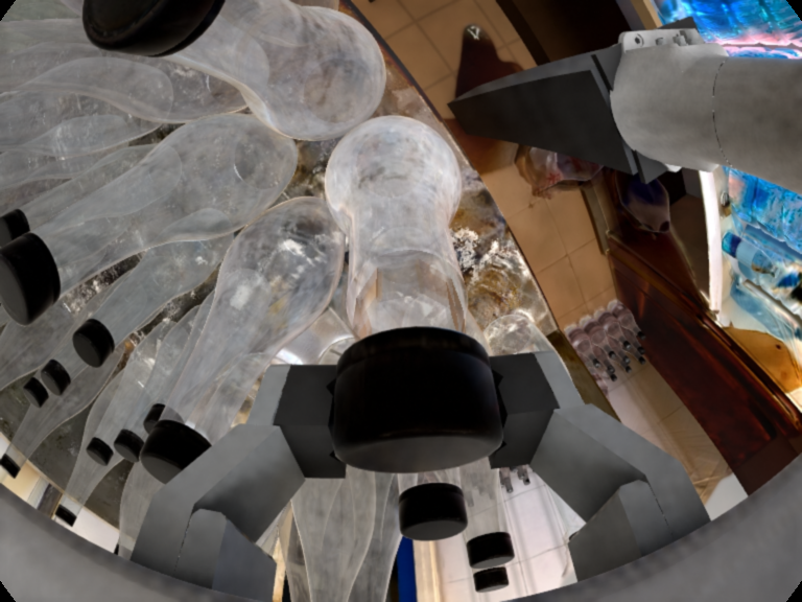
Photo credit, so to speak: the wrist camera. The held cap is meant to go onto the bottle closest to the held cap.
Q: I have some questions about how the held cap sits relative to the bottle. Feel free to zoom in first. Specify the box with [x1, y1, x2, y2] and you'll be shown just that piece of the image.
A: [270, 270, 520, 520]
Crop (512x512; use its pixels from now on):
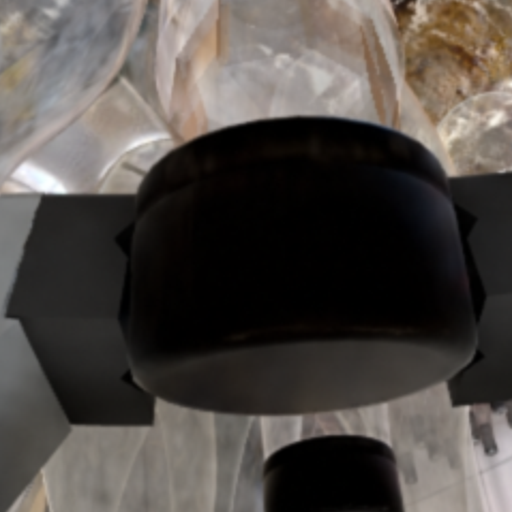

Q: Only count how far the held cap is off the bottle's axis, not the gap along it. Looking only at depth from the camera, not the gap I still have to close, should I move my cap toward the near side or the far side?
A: Toward the near side.

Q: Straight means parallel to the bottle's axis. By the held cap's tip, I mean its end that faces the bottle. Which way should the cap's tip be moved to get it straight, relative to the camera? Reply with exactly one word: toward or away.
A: away

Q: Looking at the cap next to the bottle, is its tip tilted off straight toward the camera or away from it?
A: Its tip is tilted off toward the camera.
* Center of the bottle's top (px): (288, 141)
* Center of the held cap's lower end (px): (292, 206)
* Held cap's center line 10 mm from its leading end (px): (299, 303)
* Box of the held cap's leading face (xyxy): [135, 114, 446, 269]
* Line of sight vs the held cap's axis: 61°
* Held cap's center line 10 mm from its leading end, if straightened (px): (300, 283)
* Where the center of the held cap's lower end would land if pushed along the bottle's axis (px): (288, 164)
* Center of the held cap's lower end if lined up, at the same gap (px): (293, 182)
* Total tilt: 19°
